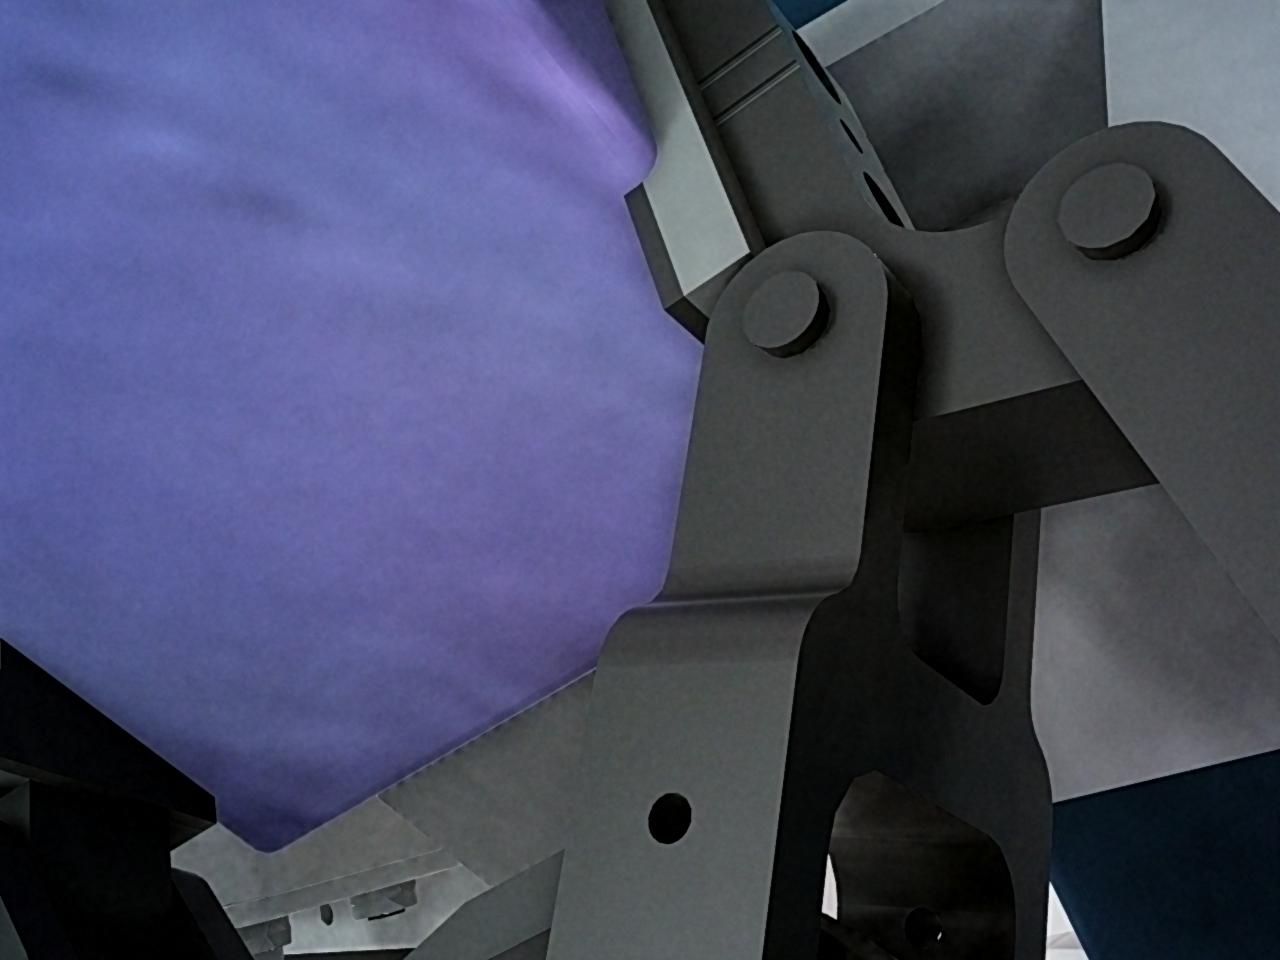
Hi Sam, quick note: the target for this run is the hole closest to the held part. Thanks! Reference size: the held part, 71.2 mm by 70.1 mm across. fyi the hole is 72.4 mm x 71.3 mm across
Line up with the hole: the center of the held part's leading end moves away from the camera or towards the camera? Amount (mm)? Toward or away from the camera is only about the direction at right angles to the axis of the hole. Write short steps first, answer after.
Leading end at (567, 460), hole at (789, 240)
Gap along the axis ≈ 1.3 mm
Pushed straight in, it lands at (575, 468)
Its miss has a component of 31.2 px towards the camera
Scale that way ≈ 4.22 px/mm
Offset = 31.2 / 4.22 = 7.4 mm
=> 7.4 mm away

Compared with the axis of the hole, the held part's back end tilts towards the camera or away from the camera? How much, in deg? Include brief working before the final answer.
Leading end at (567, 460)
50 mm back along its center line: (215, 86)
If it were straight, that would be at (211, 90)
The difference has a component of 0.3 px away from the camera
At about 2.12 px/mm, that's 0.3 / 2.12 = 0.1 mm
Its back end leans asin(0.1 / 50) = 0° that way
=> 0°

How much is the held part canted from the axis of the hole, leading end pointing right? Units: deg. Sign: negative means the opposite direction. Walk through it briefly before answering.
Leading end at (567, 460)
50 mm back along its center line: (215, 86)
If it were straight, that would be at (211, 90)
The difference has a component of 5.7 px right
At about 11.37 px/mm, that's 5.7 / 11.37 = 0.5 mm
Its back end leans asin(0.5 / 50) = 1° that way, so its leading end points left
=> -1

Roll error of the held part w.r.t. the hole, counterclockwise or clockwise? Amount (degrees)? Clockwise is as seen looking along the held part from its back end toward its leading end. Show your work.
Across its leading end, its midline runs from (318, 619) to (855, 276)
Matched to the hole, that would run from (337, 561) to (858, 332)
So it's rolled about 15° counterclockwise
=> 15° counterclockwise

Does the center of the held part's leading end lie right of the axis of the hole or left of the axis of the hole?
left

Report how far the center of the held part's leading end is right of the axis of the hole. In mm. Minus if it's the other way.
-32.5
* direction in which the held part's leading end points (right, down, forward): [0.59, 0.65, 0.48]
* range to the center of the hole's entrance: 16.6 cm
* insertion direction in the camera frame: [0.60, 0.64, 0.48]
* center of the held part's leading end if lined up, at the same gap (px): (783, 231)
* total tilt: 1°
